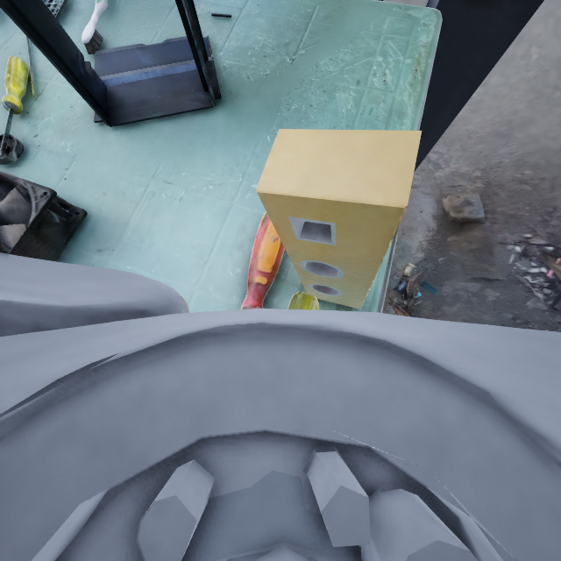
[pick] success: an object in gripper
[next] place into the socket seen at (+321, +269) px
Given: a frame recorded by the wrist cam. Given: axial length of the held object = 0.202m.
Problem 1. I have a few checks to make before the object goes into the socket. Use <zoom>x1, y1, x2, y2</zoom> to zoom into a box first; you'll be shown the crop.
<zoom>280, 240, 380, 340</zoom>
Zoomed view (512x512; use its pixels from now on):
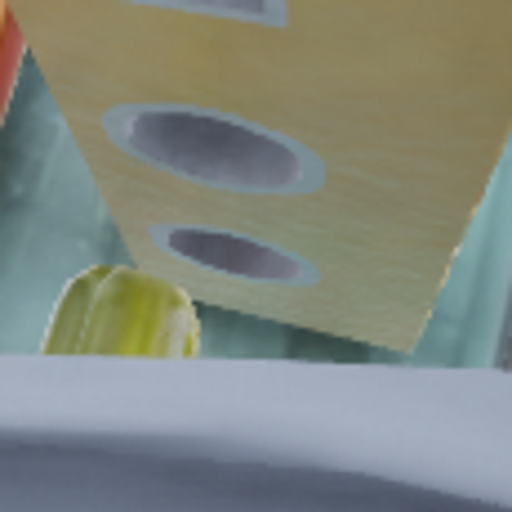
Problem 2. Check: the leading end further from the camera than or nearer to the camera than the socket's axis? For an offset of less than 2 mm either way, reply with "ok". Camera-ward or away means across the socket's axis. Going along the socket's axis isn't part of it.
further
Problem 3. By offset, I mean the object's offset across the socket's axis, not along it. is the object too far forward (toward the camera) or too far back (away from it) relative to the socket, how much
too far back, 16 mm
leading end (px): (139, 284)
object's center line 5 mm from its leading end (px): (128, 321)
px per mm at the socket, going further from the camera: 2.8
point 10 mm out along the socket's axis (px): (190, 230)
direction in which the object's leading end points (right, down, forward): [0.31, -0.91, 0.28]
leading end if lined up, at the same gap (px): (180, 266)
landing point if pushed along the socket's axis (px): (168, 180)
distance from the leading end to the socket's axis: 16 mm
